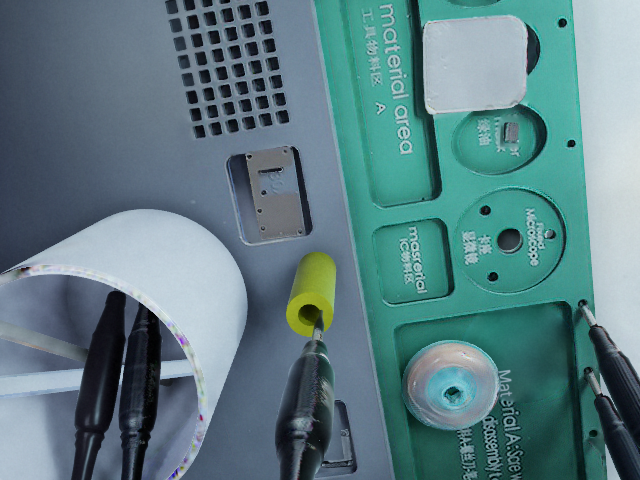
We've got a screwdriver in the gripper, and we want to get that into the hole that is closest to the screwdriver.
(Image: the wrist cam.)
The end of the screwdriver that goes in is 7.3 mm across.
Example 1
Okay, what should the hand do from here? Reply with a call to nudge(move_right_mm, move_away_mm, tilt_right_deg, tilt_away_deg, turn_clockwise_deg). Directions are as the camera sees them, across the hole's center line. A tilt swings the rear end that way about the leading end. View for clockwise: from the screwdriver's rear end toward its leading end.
nudge(-3.8, 2.9, 1, 2, 0)
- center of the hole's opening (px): (309, 315)
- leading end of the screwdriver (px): (321, 310)
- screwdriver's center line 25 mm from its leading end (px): (317, 337)
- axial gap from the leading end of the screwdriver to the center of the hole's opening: 1.5 mm
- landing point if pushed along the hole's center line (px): (321, 308)
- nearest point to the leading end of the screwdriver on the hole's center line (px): (309, 316)
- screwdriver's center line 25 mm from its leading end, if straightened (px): (317, 340)
